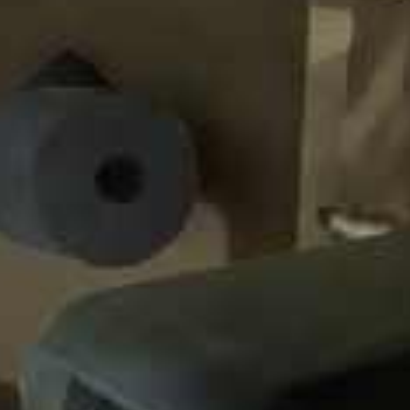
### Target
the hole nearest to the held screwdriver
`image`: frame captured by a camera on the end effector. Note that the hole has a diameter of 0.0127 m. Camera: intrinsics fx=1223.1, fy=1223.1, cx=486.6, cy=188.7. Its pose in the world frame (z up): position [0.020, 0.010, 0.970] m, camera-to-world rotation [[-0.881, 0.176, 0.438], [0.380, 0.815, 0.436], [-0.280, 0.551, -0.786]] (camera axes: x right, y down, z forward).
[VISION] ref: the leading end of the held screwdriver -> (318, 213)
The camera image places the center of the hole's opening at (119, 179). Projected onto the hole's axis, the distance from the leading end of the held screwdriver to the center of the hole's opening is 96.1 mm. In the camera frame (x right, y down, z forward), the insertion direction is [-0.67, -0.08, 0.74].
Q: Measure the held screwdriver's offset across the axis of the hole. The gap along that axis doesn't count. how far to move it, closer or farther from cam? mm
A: farther, 5.7 mm

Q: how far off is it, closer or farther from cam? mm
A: closer, 5.7 mm

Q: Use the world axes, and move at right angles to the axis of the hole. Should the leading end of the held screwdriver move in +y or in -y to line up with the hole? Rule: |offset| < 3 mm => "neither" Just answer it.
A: +y

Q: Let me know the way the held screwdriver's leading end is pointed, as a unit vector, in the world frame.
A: [0.88, -0.03, -0.47]

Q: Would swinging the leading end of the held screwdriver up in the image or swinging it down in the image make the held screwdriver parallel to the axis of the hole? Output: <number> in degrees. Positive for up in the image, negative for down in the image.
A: -3

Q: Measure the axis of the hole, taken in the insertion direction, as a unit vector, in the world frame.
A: [0.90, 0.00, -0.44]

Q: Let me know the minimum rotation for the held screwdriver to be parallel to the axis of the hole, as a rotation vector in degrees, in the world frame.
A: [1, -2, 2]

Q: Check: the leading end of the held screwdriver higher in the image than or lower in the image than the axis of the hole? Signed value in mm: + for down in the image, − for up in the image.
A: -0.1

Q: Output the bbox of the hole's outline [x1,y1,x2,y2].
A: [95, 154, 142, 204]

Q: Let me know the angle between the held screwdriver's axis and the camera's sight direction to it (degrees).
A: 35 degrees

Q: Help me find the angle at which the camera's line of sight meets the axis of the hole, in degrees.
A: 26 degrees

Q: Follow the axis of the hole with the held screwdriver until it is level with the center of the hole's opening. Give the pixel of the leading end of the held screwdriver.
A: (98, 175)

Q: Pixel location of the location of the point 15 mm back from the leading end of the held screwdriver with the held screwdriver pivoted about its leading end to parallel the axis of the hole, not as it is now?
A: (365, 220)
